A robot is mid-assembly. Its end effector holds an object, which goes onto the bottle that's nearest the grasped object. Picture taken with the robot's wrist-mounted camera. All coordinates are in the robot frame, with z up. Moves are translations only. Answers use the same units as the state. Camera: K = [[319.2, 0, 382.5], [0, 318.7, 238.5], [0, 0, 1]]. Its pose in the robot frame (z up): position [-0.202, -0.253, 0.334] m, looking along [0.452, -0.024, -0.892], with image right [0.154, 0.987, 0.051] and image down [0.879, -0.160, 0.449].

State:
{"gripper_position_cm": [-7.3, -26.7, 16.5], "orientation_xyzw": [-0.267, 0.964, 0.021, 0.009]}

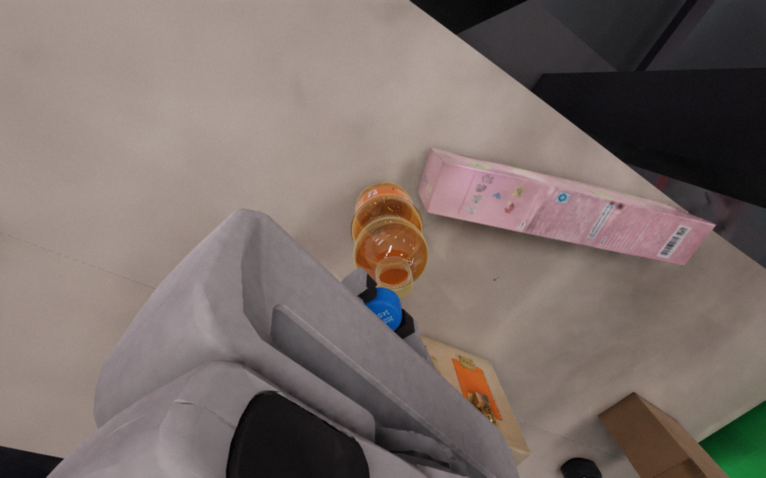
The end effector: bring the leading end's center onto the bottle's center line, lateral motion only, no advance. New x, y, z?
[-7.6, -25.5, 16.5]
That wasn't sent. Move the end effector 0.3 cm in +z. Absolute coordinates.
[-7.3, -26.7, 16.8]
